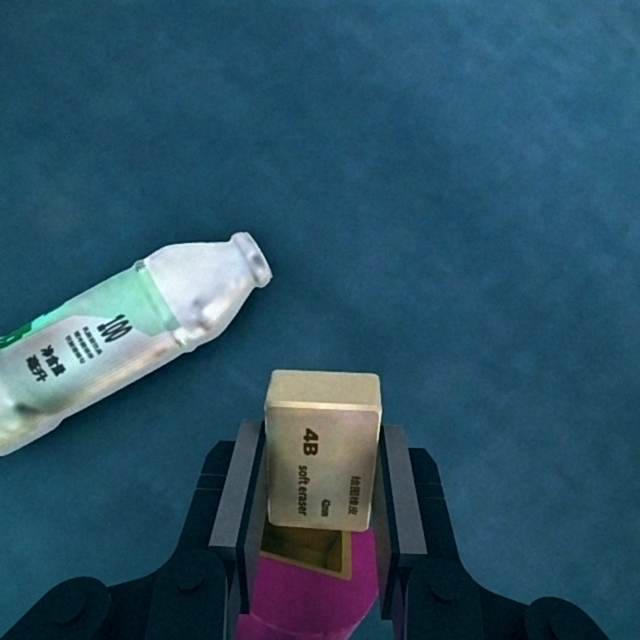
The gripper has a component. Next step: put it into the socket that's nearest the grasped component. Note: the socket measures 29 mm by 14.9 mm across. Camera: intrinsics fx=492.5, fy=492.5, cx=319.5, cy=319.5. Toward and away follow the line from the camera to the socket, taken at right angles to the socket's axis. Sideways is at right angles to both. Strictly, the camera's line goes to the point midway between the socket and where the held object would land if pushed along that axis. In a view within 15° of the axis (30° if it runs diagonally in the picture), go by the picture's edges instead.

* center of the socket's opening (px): x=298, y=538
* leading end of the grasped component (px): x=319, y=511
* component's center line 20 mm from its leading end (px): x=320, y=460
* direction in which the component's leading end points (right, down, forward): [-0.01, 0.86, 0.51]
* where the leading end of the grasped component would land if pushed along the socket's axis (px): x=297, y=551
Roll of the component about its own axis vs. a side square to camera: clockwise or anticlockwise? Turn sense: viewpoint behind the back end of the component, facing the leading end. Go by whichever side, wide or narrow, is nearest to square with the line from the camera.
clockwise
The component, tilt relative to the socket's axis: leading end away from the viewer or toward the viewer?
away
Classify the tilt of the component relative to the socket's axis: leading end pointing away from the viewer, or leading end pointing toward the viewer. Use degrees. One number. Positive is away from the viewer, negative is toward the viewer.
9
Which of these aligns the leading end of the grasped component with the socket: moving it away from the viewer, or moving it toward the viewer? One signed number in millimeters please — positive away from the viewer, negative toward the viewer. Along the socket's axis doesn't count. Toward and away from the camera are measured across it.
4
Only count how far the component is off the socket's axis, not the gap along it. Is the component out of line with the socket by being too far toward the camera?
Yes
